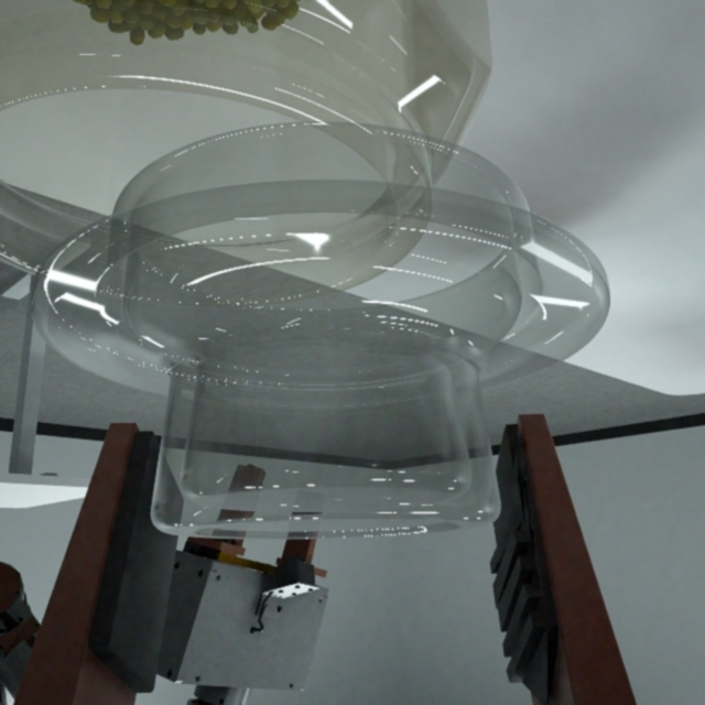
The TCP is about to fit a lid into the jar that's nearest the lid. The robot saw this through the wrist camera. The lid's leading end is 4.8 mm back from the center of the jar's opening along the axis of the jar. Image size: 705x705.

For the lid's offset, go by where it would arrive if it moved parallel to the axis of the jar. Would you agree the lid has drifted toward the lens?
Yes

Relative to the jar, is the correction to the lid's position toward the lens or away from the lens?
Away from the lens

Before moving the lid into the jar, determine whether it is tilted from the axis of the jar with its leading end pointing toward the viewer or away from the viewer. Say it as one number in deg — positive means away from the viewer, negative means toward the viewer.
1

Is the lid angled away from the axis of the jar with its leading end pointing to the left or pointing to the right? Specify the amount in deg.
0°

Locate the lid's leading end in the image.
[323, 240]

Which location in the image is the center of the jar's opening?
[186, 226]

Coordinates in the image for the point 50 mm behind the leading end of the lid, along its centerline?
[327, 505]

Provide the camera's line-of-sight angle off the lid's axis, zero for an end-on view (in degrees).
64°

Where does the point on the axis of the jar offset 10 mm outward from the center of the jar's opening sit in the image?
[184, 273]

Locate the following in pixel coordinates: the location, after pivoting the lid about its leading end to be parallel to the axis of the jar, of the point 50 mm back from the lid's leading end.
[326, 505]

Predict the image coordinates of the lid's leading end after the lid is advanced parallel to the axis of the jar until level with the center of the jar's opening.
[323, 218]
